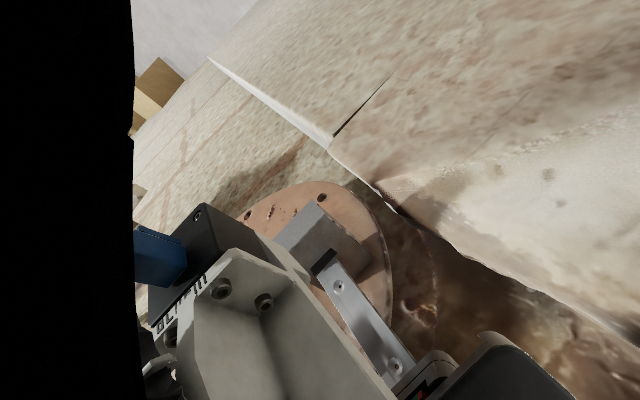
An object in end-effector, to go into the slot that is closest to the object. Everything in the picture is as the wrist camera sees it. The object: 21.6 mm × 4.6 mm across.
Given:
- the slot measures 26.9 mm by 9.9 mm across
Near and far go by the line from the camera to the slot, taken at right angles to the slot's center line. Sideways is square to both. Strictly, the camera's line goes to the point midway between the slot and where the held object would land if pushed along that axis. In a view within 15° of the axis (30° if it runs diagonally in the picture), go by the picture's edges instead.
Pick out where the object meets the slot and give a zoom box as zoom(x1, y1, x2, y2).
zoom(270, 200, 420, 350)
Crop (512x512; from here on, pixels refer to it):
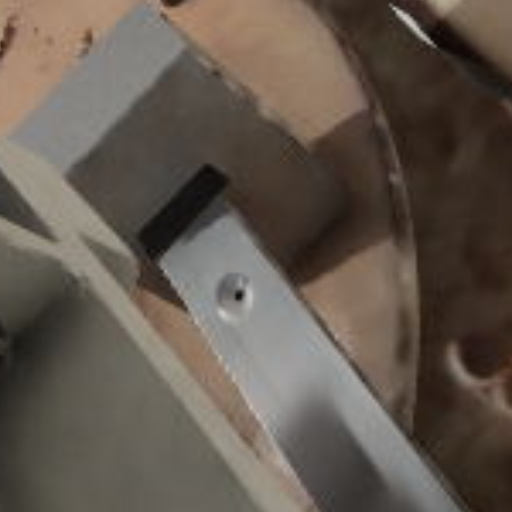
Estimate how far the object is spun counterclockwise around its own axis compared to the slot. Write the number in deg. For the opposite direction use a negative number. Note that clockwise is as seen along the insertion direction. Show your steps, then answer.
Across its leading end, its midline runs from [163, 264] to [223, 196]
Matched to the slot, that would run from [161, 263] to [225, 197]
So it's rolled about 4° counterclockwise
Answer: 4
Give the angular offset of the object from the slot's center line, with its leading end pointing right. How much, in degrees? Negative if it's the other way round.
-1
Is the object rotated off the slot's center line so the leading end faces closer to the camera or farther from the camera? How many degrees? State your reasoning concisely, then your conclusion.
If it were straight, the object would be seen about 50° from end-on
It's seen about 53° from end-on
Its rear end leans 53 - 50 = 3° farther from the camera, so its leading end points closer to the camera
Answer: Closer, 3 degrees
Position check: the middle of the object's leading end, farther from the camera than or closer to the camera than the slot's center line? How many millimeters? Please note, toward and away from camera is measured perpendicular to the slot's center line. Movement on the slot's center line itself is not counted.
Farther, 4.5 mm
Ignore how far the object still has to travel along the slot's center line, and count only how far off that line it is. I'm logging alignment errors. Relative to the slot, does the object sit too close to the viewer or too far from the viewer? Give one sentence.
It sits too far from the viewer.
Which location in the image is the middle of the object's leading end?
[193, 230]
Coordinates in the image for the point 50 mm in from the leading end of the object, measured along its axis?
[314, 402]
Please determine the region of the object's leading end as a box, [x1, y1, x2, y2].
[156, 193, 229, 266]
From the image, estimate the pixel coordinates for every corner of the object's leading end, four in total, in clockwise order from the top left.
[217, 193], [229, 199], [168, 266], [156, 261]
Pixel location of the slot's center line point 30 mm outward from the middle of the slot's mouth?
[239, 303]
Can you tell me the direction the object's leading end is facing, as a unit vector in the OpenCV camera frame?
[-0.45, -0.48, 0.75]
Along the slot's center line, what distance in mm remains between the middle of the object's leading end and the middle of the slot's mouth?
3.0 mm
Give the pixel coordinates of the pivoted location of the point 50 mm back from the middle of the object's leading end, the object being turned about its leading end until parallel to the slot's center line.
[306, 399]
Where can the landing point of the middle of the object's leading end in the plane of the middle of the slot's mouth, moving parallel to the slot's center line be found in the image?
[187, 222]
